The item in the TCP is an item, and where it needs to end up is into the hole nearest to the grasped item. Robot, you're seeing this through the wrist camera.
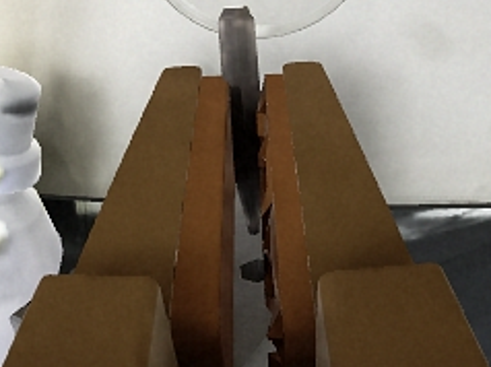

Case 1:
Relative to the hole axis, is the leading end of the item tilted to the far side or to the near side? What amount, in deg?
near side, 4°

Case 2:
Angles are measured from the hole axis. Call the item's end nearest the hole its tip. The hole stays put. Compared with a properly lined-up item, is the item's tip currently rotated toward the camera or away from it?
The tip is rotated 4° toward the camera.

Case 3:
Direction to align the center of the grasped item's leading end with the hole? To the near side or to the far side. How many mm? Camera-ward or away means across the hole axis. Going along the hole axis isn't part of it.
far side, 5.5 mm

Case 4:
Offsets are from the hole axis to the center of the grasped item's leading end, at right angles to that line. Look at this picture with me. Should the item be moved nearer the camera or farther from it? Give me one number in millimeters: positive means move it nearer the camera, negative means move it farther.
-5.5 mm
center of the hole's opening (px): (257, 270)
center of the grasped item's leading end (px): (254, 232)
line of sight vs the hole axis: 55°
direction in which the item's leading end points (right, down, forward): [0.06, 0.97, 0.23]
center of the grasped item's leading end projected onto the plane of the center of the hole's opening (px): (260, 294)
